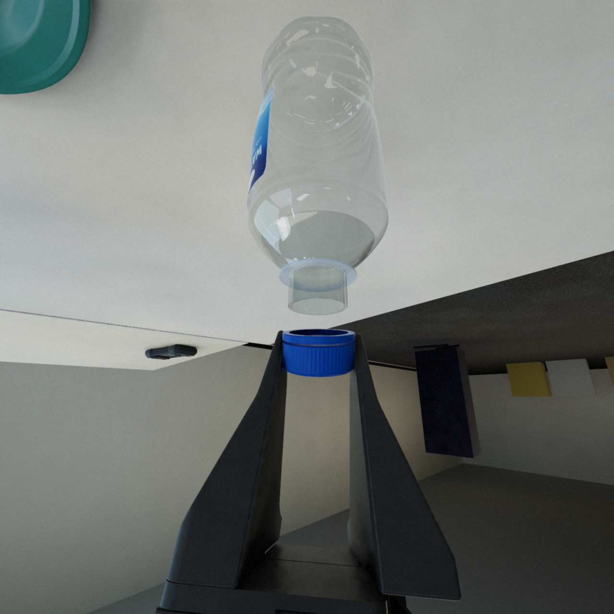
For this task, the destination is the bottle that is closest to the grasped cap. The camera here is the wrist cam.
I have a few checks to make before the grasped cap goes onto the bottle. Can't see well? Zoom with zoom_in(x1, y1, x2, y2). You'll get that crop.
zoom_in(250, 280, 370, 400)
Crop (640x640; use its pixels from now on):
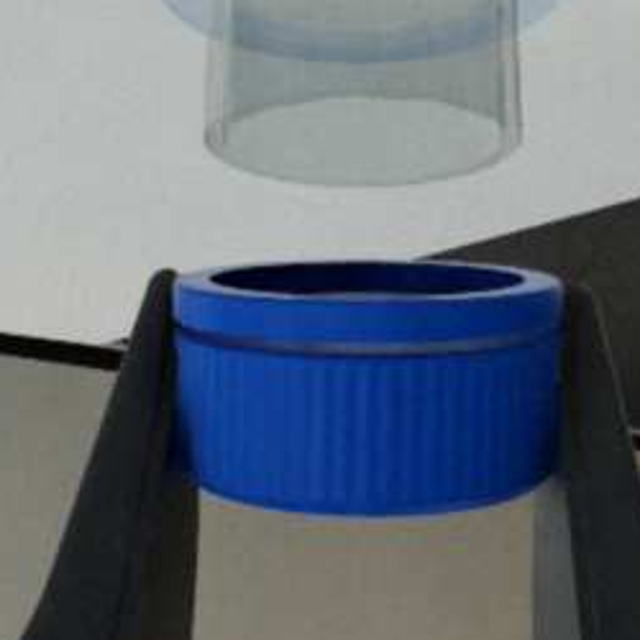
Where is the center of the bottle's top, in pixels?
(362,143)
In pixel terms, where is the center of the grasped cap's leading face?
(366,277)
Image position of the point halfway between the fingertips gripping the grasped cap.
(385,311)
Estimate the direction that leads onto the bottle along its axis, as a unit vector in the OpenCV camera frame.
[0.01, -0.95, 0.31]
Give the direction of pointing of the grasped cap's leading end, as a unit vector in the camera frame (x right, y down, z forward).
[0.00, -1.00, -0.02]
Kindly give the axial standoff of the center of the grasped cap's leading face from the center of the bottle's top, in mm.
9
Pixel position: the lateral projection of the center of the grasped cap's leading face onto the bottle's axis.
(362,253)
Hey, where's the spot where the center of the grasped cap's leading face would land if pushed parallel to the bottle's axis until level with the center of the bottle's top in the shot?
(365,173)
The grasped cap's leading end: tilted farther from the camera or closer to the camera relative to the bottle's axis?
Closer
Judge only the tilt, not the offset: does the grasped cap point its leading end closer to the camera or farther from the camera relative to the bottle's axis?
Closer
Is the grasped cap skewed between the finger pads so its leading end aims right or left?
Left
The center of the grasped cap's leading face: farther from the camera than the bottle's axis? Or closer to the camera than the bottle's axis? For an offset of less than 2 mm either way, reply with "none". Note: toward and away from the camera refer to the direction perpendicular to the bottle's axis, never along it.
Farther
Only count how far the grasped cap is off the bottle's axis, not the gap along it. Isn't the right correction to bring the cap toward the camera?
Yes
